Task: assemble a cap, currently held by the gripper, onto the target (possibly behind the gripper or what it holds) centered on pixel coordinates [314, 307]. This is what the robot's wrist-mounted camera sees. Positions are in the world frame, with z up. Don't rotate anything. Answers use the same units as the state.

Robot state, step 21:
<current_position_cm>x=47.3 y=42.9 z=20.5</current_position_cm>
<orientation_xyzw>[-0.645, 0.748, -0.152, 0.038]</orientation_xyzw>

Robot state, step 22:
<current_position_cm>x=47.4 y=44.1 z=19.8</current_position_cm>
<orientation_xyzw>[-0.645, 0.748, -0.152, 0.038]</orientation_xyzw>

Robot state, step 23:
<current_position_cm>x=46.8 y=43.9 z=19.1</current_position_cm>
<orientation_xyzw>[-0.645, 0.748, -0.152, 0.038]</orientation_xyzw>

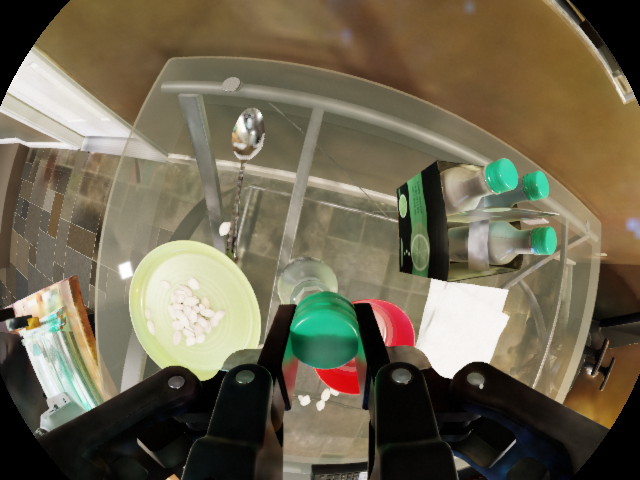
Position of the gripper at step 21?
x=47.3 y=42.9 z=20.5

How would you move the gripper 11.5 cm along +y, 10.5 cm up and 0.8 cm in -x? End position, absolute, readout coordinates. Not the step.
x=46.0 y=55.4 z=29.6
